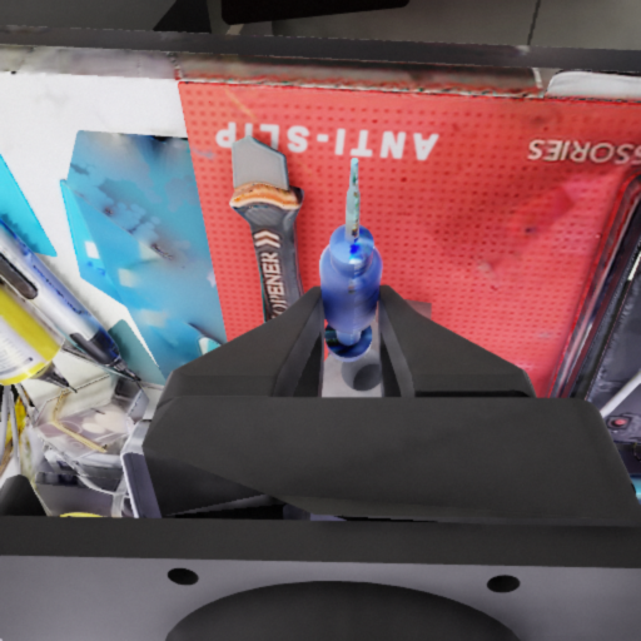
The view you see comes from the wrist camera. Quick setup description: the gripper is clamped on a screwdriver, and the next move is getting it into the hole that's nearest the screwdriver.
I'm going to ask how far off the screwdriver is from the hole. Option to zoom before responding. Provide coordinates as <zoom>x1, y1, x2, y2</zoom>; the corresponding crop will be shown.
<zoom>240, 270, 410, 440</zoom>
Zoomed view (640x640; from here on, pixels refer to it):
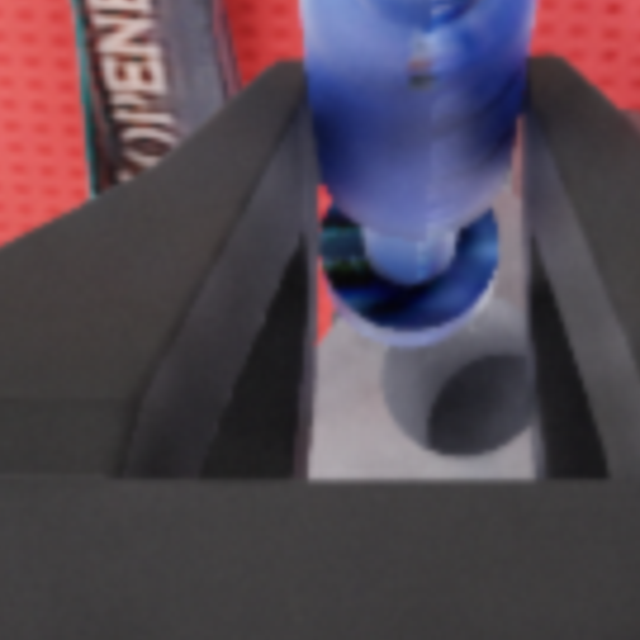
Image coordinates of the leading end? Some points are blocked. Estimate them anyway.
[408, 265]
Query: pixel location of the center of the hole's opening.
[464, 373]
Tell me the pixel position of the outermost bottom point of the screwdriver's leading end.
[409, 350]
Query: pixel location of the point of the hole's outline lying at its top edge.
[462, 292]
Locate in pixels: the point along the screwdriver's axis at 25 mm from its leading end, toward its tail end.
[411, 186]
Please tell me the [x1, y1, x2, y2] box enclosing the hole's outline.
[381, 292, 548, 457]
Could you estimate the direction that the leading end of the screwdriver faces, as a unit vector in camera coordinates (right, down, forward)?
[0.04, 0.30, 0.95]
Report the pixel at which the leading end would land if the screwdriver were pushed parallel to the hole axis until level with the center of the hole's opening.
[446, 321]
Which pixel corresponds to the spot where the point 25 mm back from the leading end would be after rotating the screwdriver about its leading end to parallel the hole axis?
[345, 174]
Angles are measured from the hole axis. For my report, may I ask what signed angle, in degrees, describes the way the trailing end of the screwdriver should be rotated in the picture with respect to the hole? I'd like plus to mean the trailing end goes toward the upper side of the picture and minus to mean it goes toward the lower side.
+3°
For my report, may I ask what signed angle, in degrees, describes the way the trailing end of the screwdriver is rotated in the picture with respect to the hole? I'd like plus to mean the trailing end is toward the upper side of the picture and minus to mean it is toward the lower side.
-3°
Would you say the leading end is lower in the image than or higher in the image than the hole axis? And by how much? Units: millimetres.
6 mm higher
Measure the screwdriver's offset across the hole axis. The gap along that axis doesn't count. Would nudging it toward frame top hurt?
Yes
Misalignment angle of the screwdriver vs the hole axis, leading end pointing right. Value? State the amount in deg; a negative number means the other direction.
-13
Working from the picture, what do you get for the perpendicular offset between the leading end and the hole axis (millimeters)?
6
